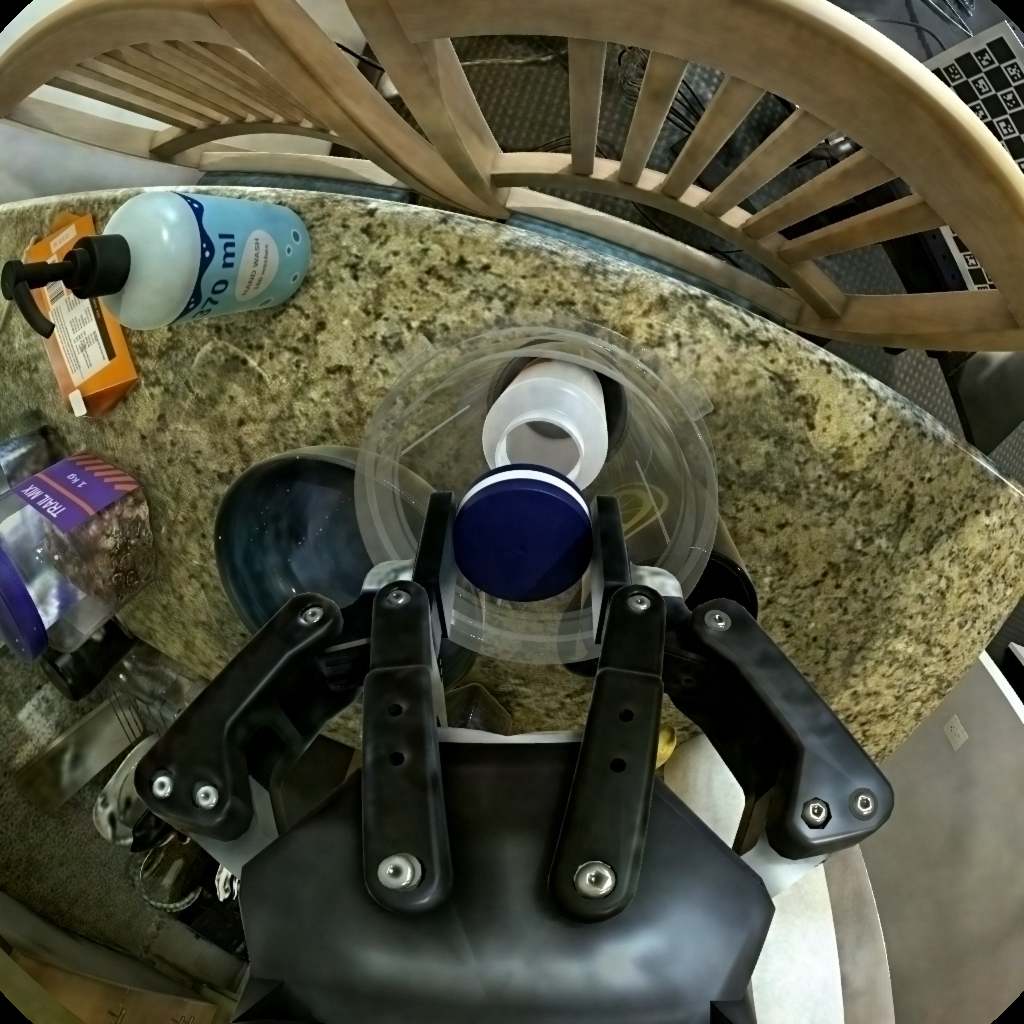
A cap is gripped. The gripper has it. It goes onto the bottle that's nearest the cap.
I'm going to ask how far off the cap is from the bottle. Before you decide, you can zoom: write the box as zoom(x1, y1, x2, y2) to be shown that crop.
zoom(410, 350, 650, 590)
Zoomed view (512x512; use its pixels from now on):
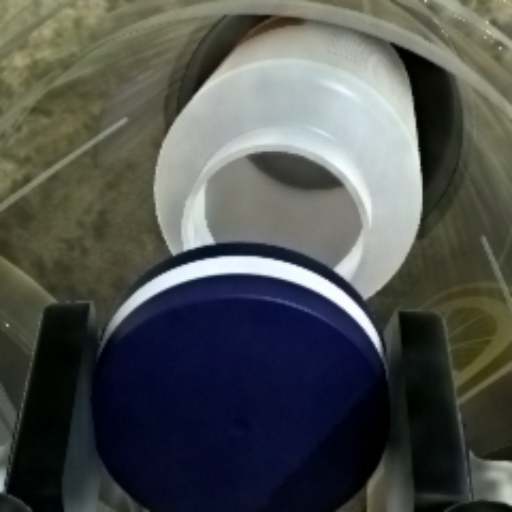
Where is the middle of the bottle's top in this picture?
(275, 236)
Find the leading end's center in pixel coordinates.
(242, 370)
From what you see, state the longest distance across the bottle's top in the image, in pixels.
190 px
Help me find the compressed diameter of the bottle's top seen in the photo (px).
176 px
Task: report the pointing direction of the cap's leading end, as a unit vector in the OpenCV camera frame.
[0.05, -0.53, 0.85]
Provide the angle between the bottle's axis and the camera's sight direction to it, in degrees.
20.8°
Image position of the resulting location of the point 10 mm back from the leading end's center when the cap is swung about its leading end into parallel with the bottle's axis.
(231, 405)
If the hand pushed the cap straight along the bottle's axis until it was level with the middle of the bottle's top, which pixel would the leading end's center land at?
(269, 276)
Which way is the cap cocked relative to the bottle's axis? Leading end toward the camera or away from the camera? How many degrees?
Toward, 4.2°
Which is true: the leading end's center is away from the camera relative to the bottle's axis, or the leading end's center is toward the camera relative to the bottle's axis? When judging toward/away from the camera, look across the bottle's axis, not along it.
Away
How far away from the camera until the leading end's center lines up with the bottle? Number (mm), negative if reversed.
-7.4
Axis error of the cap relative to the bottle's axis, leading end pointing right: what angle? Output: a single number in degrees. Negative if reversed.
-7.3
